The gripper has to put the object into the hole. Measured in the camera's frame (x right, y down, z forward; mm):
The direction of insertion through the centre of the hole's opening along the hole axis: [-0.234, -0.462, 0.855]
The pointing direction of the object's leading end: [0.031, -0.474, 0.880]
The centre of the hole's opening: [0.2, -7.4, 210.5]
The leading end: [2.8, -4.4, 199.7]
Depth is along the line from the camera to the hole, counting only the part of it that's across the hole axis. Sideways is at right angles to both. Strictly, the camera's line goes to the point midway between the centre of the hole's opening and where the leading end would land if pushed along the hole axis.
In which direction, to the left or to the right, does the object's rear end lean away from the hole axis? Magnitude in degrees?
Left, 14°
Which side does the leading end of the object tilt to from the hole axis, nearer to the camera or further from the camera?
Further
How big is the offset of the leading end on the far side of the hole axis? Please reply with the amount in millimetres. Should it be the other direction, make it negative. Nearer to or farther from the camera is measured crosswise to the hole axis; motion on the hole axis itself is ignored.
-2.3
